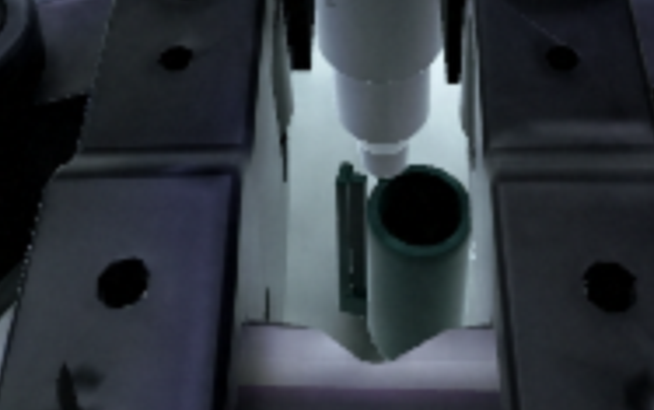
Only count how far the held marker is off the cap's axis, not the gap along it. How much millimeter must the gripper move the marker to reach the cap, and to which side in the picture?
6 mm to the right
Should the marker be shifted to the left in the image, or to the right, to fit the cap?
It should be shifted to the right.
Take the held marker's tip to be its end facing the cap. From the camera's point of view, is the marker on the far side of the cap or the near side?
The near side
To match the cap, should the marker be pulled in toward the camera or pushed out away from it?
Pushed out
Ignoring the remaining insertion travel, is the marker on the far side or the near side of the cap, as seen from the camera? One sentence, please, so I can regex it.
It is on the near side.
